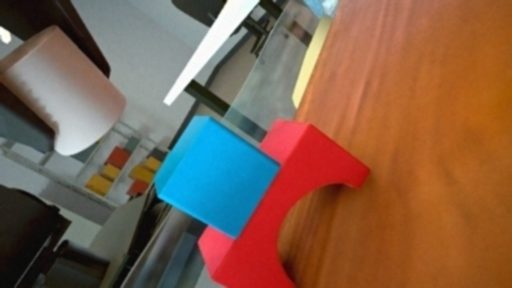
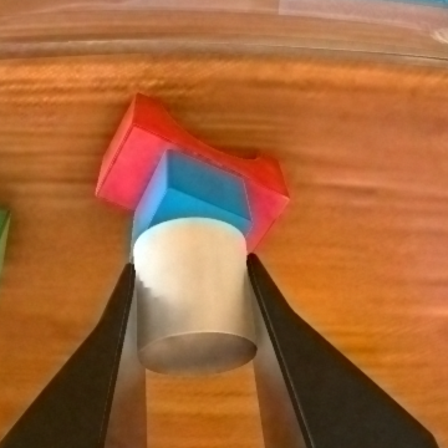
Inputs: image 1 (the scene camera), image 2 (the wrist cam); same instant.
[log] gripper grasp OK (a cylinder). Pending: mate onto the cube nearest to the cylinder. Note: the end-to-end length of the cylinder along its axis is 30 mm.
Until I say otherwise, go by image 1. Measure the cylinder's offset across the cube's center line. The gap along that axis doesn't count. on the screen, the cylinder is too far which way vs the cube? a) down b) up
a

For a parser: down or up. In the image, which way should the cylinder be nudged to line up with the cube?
up

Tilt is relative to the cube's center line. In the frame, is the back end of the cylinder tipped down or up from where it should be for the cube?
up

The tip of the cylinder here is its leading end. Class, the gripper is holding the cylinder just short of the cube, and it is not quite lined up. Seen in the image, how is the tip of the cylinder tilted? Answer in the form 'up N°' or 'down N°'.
down 11.9°

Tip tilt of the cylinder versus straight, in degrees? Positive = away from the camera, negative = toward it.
+23.7°

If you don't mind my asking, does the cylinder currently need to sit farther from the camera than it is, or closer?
closer

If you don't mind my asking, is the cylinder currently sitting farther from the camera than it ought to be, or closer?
farther

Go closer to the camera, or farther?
Closer.
